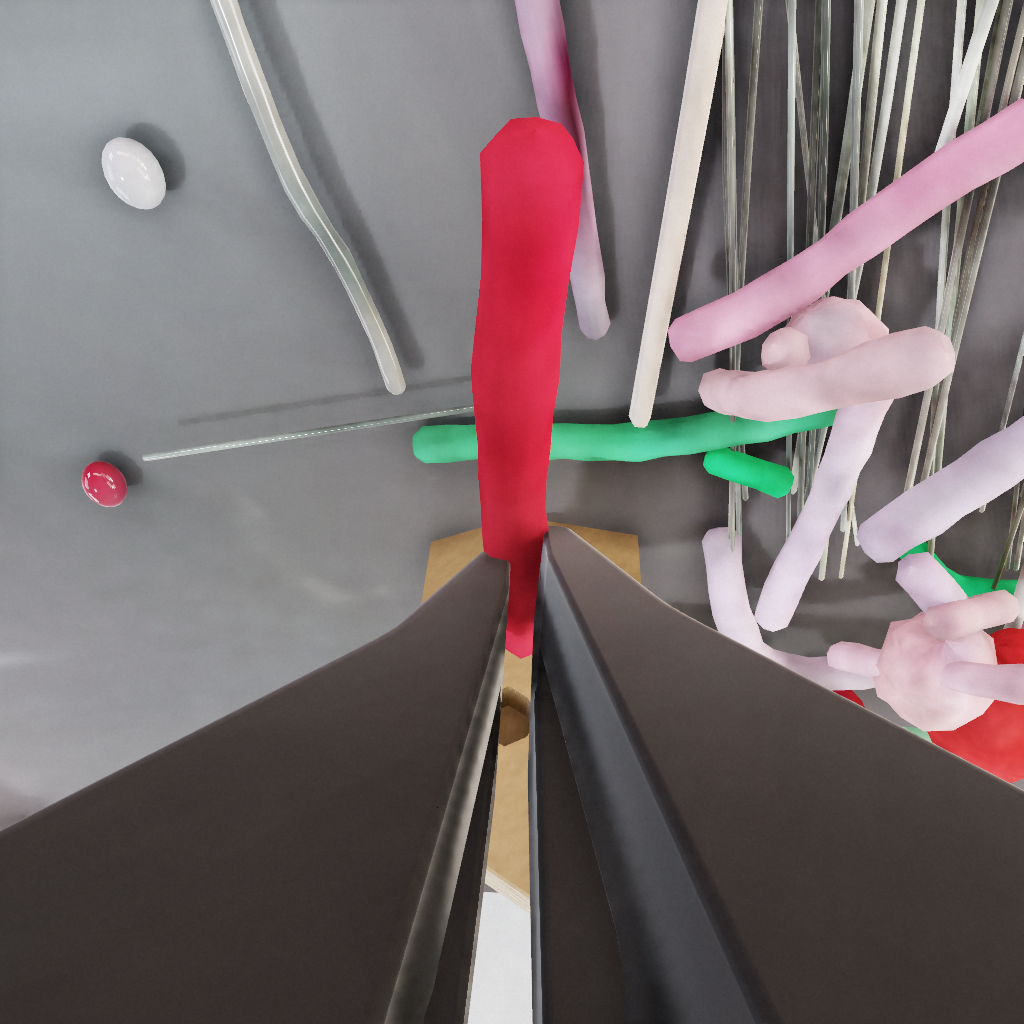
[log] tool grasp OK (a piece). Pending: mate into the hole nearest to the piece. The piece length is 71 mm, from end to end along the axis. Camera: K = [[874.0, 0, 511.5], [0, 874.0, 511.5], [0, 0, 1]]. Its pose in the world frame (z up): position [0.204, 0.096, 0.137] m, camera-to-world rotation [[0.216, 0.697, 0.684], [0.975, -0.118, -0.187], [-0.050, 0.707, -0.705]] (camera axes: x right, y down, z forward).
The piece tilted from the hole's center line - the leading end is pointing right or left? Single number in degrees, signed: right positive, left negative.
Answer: 0
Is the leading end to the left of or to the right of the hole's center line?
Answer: Right
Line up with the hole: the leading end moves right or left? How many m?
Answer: Left, 0.0020 m
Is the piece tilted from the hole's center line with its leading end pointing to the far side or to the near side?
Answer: Near side
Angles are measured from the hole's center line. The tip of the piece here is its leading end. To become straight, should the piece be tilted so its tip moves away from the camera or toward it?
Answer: It should be tilted so its tip moves away from the camera.
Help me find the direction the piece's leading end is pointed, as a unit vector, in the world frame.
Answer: [0.95, -0.22, -0.21]
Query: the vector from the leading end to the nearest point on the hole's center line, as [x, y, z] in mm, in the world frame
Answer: [-0.5, -1.9, -0.1]
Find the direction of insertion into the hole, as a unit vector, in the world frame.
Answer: [0.94, -0.22, -0.27]
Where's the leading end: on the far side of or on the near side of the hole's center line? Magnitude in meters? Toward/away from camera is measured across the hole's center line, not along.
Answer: Near side, 0.0002 m
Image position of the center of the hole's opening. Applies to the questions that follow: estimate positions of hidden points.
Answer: (507,715)
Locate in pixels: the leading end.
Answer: (522,640)
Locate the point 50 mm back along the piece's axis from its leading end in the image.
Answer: (528,371)
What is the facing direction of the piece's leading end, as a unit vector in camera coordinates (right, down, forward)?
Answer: [0.00, 0.55, 0.84]
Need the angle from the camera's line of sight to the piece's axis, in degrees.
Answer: 25°
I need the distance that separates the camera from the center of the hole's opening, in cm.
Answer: 14.4 cm
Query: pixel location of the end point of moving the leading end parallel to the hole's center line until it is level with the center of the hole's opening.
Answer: (519,717)
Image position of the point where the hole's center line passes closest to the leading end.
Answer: (506,639)
